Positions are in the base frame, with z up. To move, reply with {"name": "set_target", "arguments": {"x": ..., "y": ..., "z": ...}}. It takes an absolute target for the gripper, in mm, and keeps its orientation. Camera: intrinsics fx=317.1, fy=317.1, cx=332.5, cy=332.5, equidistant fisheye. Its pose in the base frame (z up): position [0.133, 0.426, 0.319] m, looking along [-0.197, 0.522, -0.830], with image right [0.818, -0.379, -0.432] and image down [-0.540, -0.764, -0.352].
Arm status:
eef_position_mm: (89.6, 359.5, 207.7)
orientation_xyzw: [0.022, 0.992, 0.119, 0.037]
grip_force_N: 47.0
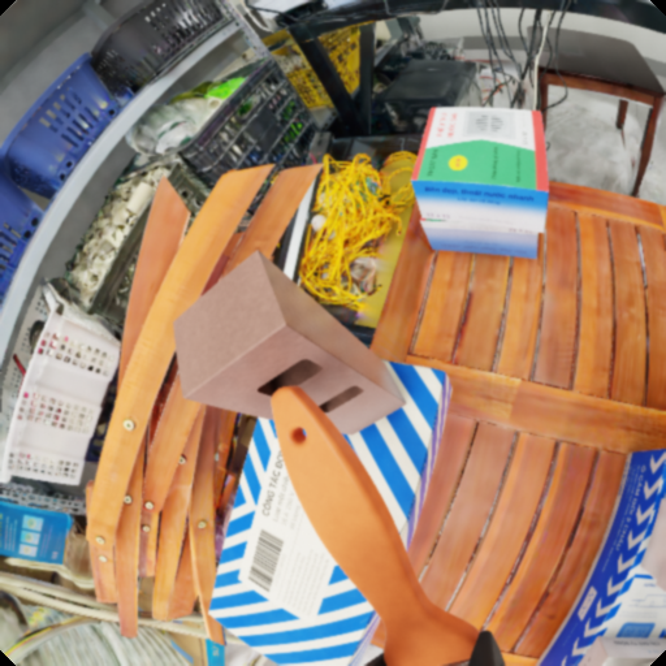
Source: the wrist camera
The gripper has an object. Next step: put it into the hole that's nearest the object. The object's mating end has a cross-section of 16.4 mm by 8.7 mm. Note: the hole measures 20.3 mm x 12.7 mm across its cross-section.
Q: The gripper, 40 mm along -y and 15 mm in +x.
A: {"name": "set_target", "arguments": {"x": 104.6, "y": 319.5, "z": 207.7}}
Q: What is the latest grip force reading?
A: 47.0 N
